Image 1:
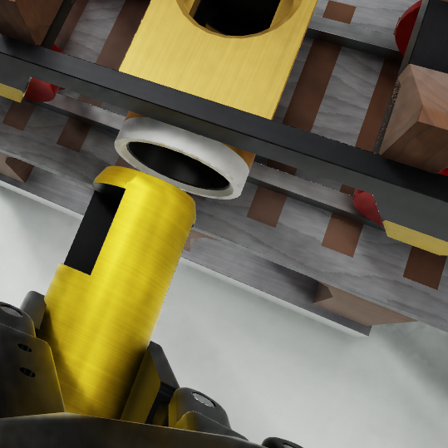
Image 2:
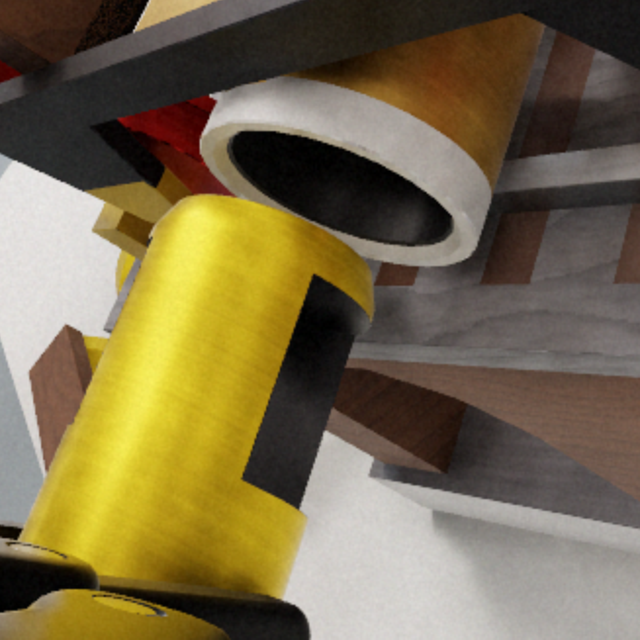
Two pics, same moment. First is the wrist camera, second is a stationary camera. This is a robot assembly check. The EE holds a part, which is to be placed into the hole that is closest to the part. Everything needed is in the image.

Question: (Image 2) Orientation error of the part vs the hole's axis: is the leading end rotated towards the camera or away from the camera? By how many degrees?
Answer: 1° away

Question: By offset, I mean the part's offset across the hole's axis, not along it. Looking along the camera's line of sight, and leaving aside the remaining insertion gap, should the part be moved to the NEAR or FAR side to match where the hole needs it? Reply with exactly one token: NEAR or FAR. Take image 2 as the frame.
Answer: NEAR

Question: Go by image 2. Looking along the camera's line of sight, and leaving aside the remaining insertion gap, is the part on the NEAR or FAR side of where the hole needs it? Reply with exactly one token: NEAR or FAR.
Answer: FAR
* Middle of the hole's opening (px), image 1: (175, 169)
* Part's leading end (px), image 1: (149, 186)
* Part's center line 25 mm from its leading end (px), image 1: (118, 264)
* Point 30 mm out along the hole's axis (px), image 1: (137, 259)
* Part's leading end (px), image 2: (273, 243)
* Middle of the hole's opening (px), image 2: (333, 196)
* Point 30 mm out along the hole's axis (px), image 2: (256, 407)
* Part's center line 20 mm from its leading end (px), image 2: (220, 384)
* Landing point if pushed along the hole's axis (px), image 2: (295, 186)
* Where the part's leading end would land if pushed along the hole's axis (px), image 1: (160, 160)

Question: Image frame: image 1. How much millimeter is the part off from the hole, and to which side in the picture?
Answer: 5.1 mm to the left

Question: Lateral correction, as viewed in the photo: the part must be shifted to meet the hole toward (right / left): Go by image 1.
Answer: Right

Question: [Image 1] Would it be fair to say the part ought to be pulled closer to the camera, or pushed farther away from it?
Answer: pushed
